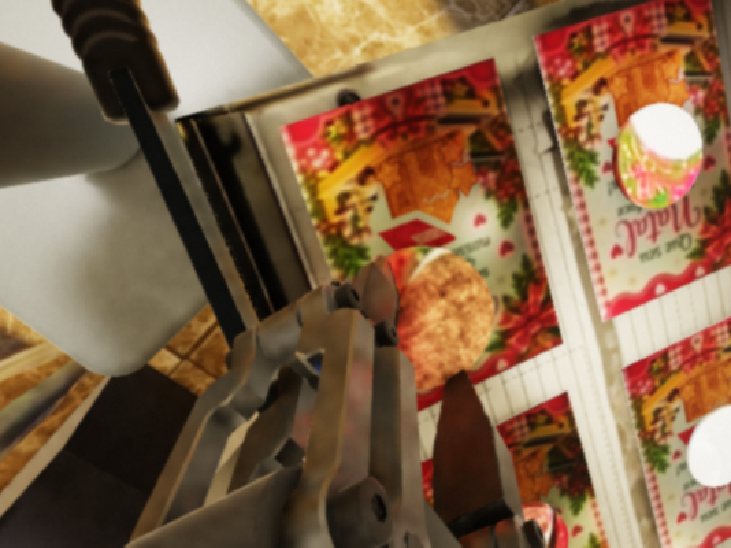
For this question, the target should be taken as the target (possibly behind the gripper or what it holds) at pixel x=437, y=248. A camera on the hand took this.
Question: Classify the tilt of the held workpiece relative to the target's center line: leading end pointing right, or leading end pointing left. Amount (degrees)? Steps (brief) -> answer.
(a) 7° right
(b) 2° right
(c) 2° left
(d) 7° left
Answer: Leading end at [419, 316]
10 mm back along its center line: [424, 328]
If it were straight, that would be at [428, 326]
The difference has a component of 3.6 px left
At about 2.8 px/mm, that's 3.6 / 2.8 = 1.3 mm
Its rear end leans asin(1.3 / 10) = 7° that way, so its leading end points right
So: a

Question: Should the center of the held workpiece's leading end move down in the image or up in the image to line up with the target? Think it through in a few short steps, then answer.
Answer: Leading end at [419, 316], target at [437, 248]
Gap along the axis ≈ 47.5 mm
Pushed straight on, it lands at [388, 280]
Its miss has a component of 29.1 px down in the image
Scale that way ≈ 2.12 px/mm
Offset = 29.1 / 2.12 = 13.7 mm
So: up
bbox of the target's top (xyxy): [276, 57, 564, 428]
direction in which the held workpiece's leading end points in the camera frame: [-0.13, -0.20, 0.97]
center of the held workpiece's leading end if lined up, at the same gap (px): [480, 275]
